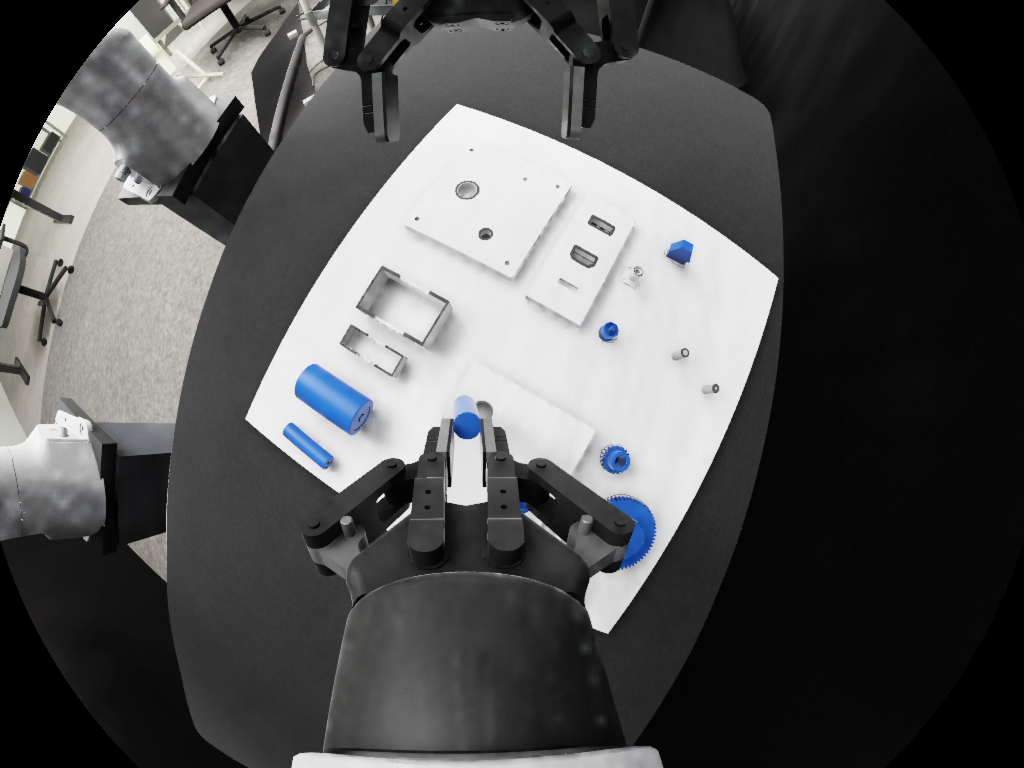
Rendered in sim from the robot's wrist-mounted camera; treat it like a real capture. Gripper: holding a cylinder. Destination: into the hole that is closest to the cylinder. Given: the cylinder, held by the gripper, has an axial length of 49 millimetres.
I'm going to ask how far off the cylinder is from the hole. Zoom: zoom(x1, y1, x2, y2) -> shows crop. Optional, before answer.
zoom(420, 340, 520, 440)
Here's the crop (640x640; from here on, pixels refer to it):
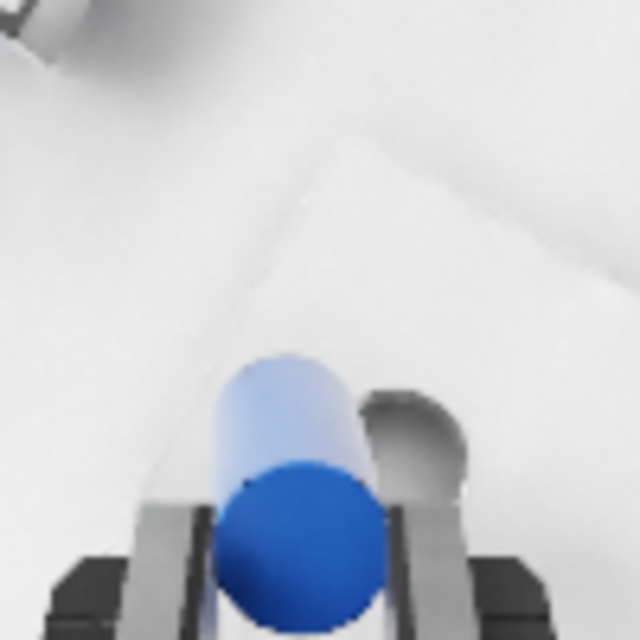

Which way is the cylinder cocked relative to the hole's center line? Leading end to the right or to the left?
Left

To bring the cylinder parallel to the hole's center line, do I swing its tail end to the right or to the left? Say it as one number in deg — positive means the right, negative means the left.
-8.1

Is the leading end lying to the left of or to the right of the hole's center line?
Left

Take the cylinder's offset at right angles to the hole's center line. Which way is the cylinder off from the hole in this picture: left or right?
left

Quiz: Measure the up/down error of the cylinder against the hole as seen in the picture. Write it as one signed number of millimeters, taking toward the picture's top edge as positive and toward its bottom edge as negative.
+3.5 mm

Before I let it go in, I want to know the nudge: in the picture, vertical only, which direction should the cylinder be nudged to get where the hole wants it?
Down

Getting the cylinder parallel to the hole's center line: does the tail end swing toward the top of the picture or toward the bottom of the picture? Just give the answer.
Up

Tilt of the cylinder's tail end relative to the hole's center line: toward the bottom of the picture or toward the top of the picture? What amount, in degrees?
14.0° down
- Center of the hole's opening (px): (395, 461)
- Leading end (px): (285, 426)
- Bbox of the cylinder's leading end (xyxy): [211, 353, 359, 498]
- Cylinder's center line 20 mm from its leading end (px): (291, 471)
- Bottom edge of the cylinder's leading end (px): (284, 498)
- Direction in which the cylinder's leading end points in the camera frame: [-0.15, -0.16, 0.97]

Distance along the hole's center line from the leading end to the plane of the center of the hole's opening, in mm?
Can't tell exactly when looking along the axis: probably 0 to 25 mm. A look from the side would settle it.
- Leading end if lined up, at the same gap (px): (382, 459)
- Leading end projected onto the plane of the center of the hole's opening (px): (305, 430)
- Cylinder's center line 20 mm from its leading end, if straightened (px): (262, 421)
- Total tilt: 16.3°
